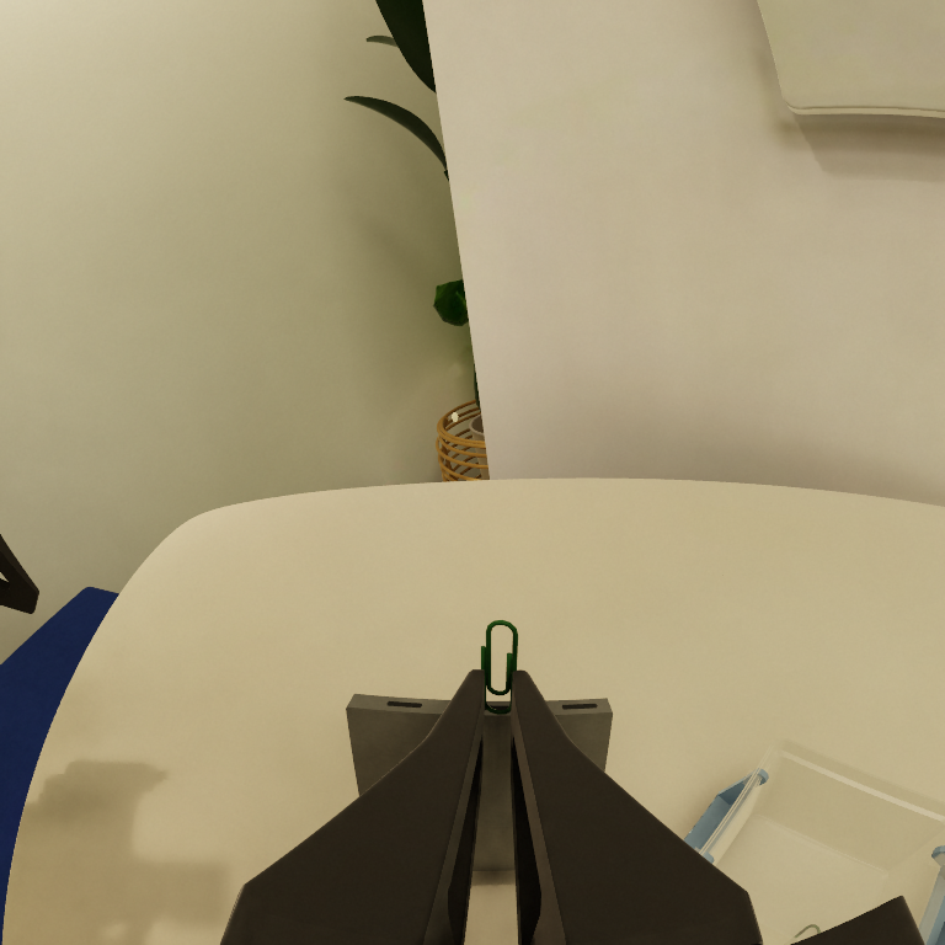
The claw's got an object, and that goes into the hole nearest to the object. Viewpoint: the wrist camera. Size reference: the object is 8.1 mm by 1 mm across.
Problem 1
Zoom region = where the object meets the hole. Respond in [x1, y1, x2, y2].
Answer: [400, 590, 590, 780]
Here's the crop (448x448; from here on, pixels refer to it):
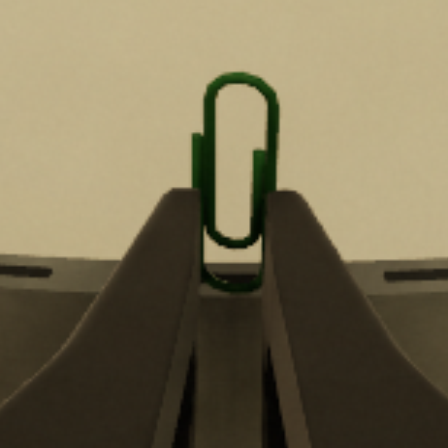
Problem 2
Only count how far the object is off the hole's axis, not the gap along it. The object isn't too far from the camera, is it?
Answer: No, it isn't.
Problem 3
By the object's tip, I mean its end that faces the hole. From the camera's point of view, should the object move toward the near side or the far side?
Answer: Toward the far side.
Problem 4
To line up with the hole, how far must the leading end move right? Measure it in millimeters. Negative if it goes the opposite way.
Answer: -1.5
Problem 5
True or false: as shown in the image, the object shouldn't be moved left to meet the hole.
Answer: False
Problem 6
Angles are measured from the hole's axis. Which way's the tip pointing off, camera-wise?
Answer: Away from the camera.
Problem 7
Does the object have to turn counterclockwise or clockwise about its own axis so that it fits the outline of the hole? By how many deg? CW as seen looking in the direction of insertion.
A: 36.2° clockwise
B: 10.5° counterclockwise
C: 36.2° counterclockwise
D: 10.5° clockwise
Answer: B
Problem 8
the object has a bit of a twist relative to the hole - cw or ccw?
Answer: cw
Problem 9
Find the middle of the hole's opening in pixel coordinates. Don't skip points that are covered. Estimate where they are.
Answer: x=217, y=278
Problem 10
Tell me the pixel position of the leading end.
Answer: x=231, y=292
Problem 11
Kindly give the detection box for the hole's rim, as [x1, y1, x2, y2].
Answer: [173, 272, 260, 284]
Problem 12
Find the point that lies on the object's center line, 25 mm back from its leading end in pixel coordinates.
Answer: x=234, y=108
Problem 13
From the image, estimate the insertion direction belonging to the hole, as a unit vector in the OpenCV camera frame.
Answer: [0.01, 1.00, 0.08]
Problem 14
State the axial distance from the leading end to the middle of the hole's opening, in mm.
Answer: 2.4 mm
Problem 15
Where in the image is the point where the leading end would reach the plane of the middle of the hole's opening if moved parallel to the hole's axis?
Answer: x=231, y=311
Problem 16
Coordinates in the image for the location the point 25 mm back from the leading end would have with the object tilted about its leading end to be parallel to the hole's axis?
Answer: x=233, y=74
